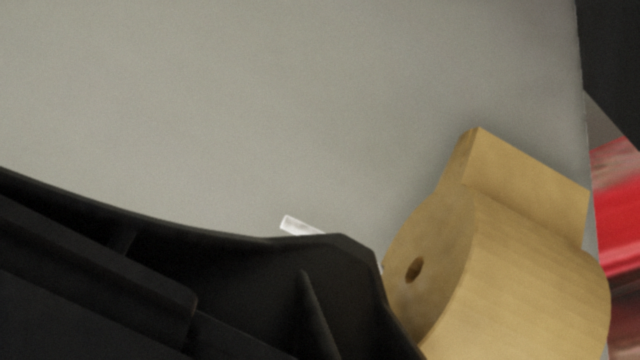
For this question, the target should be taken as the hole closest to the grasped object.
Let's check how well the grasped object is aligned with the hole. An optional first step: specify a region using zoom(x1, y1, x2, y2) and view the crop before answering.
zoom(280, 150, 490, 360)
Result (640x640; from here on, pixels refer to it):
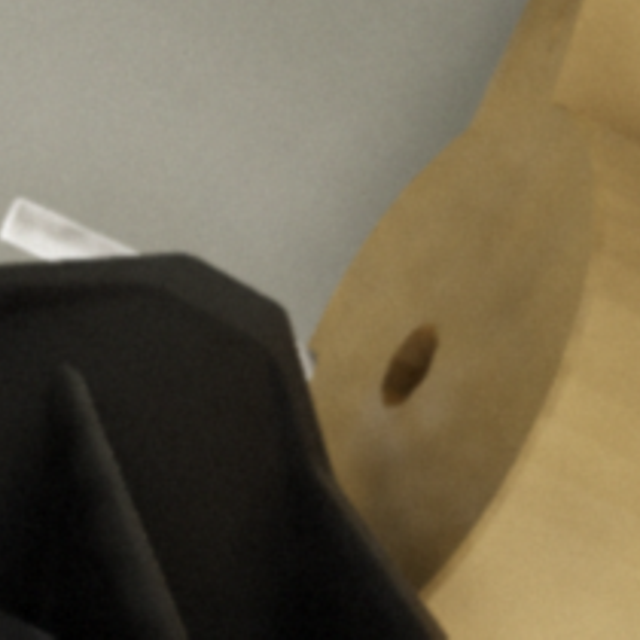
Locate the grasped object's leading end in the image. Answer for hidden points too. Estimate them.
(305, 370)
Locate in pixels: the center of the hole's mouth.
(409, 365)
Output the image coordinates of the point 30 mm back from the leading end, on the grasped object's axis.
(25, 224)
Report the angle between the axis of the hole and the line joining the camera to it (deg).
67°
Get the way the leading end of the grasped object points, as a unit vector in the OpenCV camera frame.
[0.85, 0.47, 0.23]
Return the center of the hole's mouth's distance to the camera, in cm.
16.3 cm
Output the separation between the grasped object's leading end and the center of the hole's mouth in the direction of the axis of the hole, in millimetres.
5 mm
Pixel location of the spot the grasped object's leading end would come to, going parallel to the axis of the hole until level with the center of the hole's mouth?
(350, 393)
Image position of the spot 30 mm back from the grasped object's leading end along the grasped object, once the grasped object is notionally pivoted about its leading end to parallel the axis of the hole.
(20, 226)
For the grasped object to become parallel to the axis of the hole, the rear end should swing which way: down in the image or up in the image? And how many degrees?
Down, 1°
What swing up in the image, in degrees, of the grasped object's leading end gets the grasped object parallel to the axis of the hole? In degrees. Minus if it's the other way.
1
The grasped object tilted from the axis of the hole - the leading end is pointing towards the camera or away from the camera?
Away
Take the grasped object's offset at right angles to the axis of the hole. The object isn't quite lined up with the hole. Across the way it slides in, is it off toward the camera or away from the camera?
away
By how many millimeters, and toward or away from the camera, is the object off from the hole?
10 mm away from the camera.
